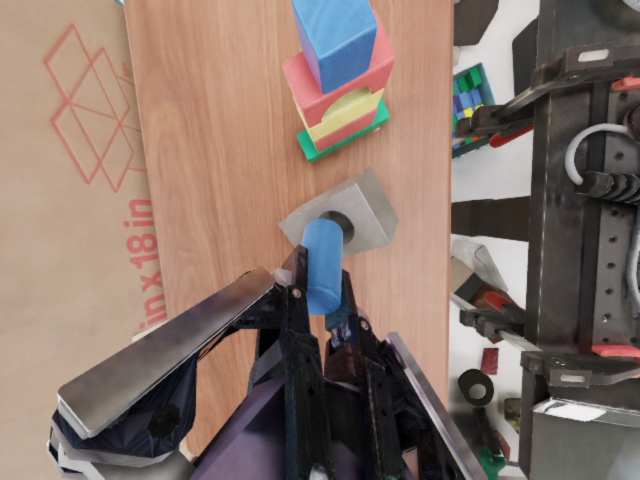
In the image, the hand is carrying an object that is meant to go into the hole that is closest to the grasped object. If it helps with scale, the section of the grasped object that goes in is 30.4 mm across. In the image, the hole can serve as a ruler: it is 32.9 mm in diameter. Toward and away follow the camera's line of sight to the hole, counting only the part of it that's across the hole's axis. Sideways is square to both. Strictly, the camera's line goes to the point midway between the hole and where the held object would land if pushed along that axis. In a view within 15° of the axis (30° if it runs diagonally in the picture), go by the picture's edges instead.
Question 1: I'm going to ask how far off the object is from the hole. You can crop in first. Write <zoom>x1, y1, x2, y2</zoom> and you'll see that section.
<zoom>230, 120, 410, 300</zoom>
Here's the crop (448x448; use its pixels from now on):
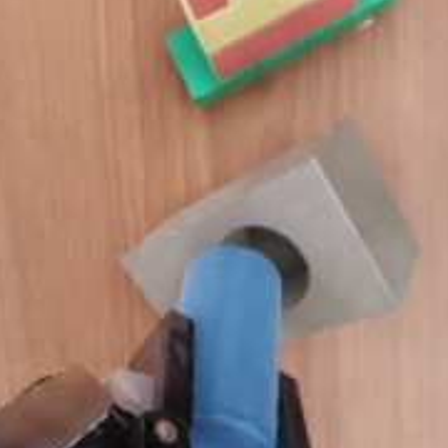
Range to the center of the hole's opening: 17.2 cm
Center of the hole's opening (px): (260, 270)
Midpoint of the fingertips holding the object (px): (214, 365)
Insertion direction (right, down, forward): [0.43, -0.54, 0.72]
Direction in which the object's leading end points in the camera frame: [0.09, -0.67, 0.73]

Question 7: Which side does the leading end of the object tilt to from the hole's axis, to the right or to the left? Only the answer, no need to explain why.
Left
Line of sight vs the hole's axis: 39°
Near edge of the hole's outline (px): (287, 237)
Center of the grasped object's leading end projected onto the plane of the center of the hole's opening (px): (246, 265)
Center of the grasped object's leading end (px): (232, 282)
